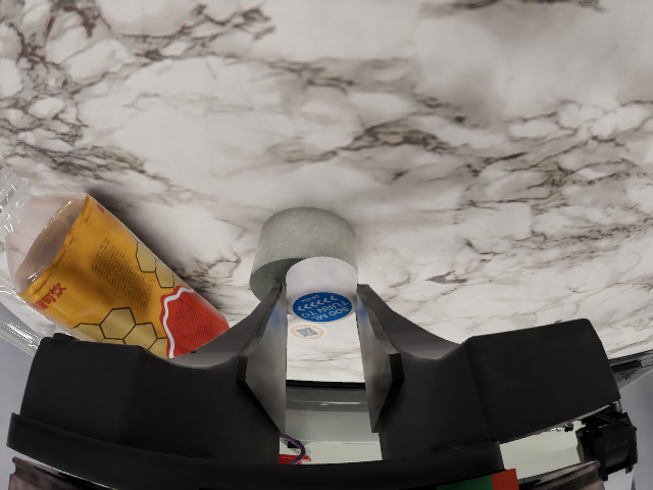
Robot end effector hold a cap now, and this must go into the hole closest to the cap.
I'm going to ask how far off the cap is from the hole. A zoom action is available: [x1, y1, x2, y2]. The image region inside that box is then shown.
[240, 200, 420, 380]
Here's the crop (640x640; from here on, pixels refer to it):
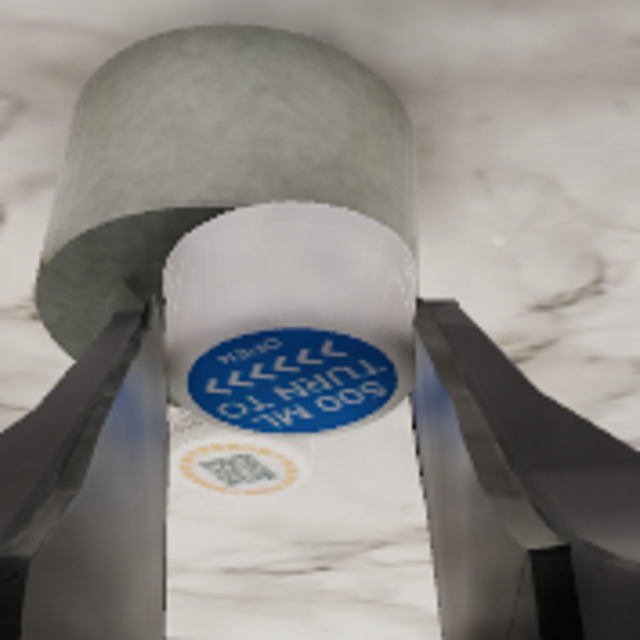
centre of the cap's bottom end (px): (290, 279)
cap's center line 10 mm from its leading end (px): (291, 348)

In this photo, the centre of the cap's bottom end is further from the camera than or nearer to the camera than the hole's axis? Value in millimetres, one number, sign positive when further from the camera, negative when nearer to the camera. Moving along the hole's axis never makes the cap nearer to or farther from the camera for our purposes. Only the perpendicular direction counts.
-15
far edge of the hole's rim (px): (222, 383)

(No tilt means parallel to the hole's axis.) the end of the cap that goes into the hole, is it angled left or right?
left

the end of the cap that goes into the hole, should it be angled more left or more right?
right
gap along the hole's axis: 2 mm
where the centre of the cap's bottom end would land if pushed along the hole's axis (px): (291, 264)
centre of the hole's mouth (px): (224, 325)
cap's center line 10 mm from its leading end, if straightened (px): (285, 349)
